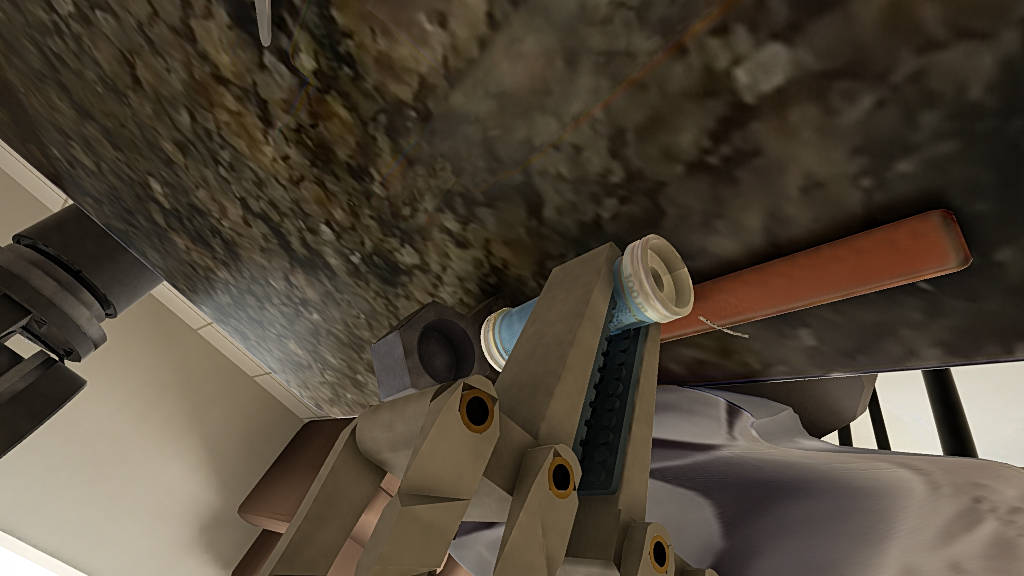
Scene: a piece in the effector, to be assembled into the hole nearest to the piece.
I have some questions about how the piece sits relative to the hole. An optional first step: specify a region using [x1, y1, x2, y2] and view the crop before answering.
[350, 180, 700, 530]
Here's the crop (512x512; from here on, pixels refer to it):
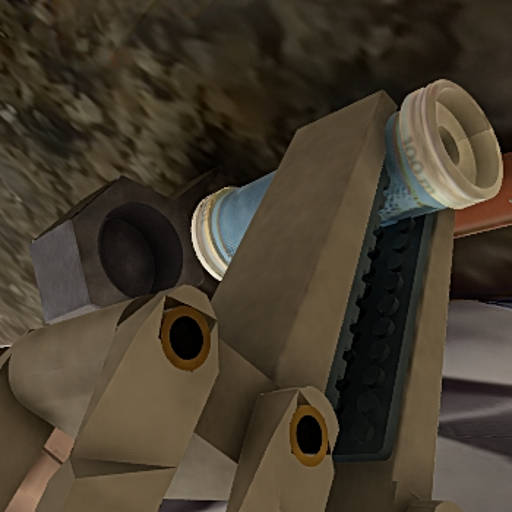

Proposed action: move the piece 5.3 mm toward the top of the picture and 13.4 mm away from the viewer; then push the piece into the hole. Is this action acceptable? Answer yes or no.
No. That move goes the wrong way. Move the piece 5.3 mm toward the top of the picture and 13.4 mm toward the viewer. Then slide it straight in.

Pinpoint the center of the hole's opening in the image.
(141, 250)

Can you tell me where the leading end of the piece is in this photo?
(226, 239)

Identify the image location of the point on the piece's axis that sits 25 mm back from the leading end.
(307, 205)

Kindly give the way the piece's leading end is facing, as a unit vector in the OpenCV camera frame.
[-0.64, 0.34, 0.68]

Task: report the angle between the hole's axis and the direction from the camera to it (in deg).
36.0 degrees

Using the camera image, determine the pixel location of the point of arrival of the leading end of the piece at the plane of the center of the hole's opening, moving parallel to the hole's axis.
(194, 252)

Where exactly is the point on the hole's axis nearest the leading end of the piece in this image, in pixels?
(172, 235)

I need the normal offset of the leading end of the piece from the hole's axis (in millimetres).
14.4 mm
